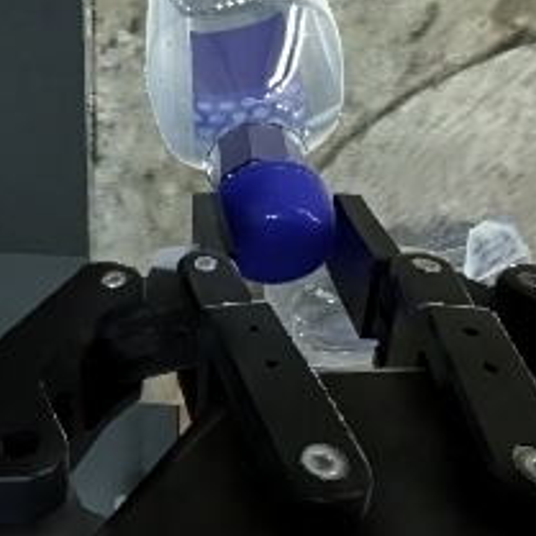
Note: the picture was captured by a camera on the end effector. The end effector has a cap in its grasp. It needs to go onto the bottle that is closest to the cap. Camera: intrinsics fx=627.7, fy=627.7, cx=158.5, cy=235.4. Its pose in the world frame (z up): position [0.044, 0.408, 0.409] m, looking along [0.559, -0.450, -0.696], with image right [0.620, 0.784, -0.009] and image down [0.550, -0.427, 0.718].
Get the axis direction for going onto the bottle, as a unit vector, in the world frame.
[0.00, 0.00, -1.00]

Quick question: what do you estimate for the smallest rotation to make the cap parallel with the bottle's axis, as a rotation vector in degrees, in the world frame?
[1, -1, 0]

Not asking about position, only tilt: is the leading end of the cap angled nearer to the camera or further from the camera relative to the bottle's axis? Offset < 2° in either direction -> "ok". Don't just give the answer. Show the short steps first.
Leading end at (269, 200)
20 mm back along its center line: (279, 252)
If it were straight, that would be at (278, 252)
The difference has a component of 0.3 px further from the camera
At about 2.59 px/mm, that's 0.3 / 2.59 = 0.1 mm
Its back end leans asin(0.1 / 20) = 0° that way
Final answer: ok

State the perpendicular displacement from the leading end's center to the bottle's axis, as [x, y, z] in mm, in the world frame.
[-0.9, -1.7, 0.0]
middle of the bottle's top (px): (261, 193)
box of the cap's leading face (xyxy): [213, 156, 325, 238]
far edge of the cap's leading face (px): (275, 237)
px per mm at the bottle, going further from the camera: 2.6
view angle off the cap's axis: 44°
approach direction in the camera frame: [0.01, -0.72, 0.70]
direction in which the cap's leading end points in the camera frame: [-0.01, -0.72, 0.70]
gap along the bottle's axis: 3.1 mm
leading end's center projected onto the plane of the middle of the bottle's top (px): (268, 192)
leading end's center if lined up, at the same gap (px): (262, 201)
